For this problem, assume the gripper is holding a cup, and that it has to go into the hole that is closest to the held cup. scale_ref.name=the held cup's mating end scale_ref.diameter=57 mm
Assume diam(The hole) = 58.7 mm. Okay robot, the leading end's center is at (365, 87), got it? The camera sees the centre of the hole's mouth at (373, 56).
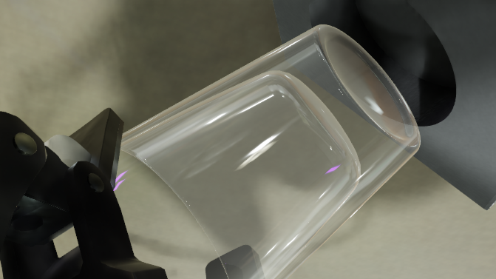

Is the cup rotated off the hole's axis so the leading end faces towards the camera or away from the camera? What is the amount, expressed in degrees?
Towards, 11.1°

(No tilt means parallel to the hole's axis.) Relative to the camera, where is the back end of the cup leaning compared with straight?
Away from the camera

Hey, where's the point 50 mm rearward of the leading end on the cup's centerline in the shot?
(241, 179)

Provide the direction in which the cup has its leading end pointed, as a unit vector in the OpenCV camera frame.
[0.79, -0.60, -0.13]

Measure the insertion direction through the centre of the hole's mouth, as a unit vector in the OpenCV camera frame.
[0.76, -0.64, 0.06]

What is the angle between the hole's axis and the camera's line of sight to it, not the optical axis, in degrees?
61.0°

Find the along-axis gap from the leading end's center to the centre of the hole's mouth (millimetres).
8.9 mm

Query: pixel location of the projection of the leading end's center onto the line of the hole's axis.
(352, 73)

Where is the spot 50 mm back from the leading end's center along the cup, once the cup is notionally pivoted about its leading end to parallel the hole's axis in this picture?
(247, 188)

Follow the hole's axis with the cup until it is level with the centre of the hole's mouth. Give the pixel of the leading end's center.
(386, 70)
